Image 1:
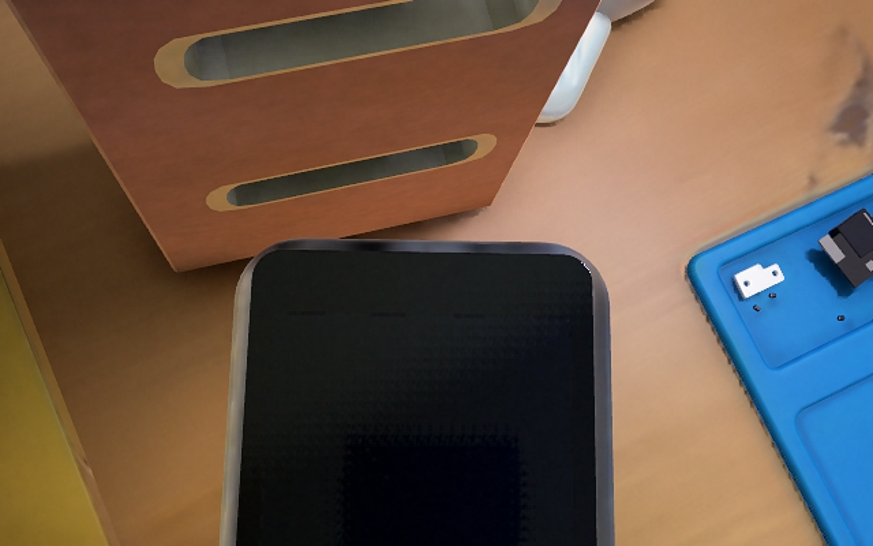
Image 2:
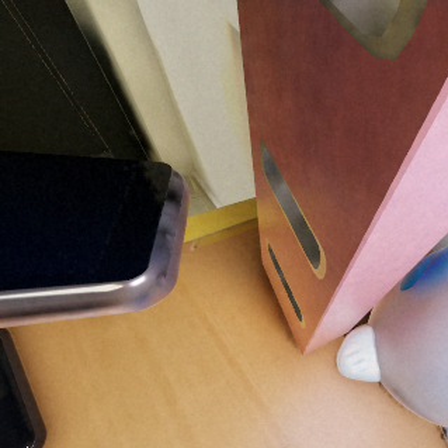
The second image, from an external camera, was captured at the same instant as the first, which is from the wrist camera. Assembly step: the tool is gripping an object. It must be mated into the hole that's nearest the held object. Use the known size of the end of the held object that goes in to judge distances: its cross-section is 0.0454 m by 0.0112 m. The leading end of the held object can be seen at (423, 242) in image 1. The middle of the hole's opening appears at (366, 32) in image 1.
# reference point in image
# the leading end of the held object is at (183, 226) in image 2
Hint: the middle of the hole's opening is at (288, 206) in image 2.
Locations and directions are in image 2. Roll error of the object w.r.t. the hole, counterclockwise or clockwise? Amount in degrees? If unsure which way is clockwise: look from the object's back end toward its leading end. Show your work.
Across its leading end, its midline runs from (176, 213) to (188, 238)
Matched to the hole, that would run from (176, 214) to (189, 236)
So it's rolled about 6° counterclockwise
Final answer: counterclockwise, 6°

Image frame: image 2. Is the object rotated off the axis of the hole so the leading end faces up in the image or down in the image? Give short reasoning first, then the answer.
Leading end at (183, 226)
20 mm back along its center line: (77, 227)
If it were straight, that would be at (73, 245)
The difference has a component of 17.9 px up in the image
At about 5.04 px/mm, that's 17.9 / 5.04 = 3.6 mm
Its back end leans asin(3.6 / 20) = 10° that way, so its leading end points down in the image
Final answer: down

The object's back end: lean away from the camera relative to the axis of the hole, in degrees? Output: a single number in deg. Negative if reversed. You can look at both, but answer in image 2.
11

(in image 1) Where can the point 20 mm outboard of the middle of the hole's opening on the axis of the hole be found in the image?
(403, 176)

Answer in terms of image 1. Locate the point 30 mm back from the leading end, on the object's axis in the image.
(418, 491)

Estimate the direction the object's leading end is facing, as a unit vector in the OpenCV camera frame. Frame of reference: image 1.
[0.02, -0.98, 0.21]

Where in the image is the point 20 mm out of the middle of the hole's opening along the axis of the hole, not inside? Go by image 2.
(219, 217)

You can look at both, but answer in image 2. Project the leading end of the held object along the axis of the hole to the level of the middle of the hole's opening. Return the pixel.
(288, 208)

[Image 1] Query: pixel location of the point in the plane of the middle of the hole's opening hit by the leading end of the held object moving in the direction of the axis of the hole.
(369, 33)

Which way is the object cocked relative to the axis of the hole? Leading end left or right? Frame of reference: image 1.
right

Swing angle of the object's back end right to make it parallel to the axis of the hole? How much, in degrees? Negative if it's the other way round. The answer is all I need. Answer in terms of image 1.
15
